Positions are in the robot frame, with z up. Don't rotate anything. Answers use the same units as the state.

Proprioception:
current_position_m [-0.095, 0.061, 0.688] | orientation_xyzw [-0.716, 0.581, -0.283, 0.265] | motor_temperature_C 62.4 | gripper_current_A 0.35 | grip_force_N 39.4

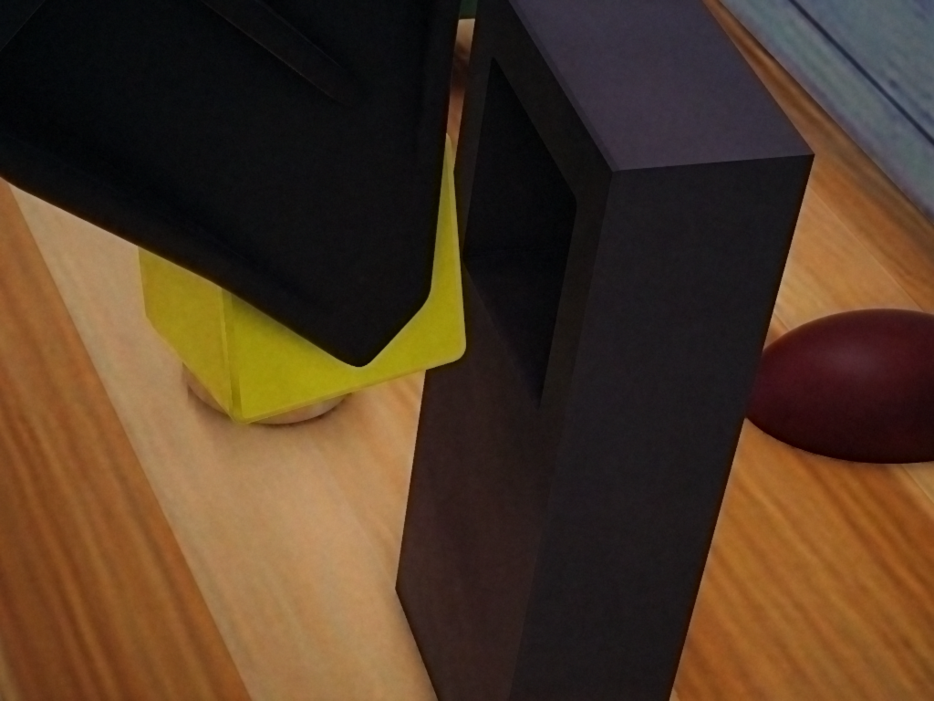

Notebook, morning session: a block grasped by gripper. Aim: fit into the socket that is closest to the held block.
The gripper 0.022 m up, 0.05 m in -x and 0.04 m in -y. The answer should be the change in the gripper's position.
[-0.050, -0.040, 0.022]
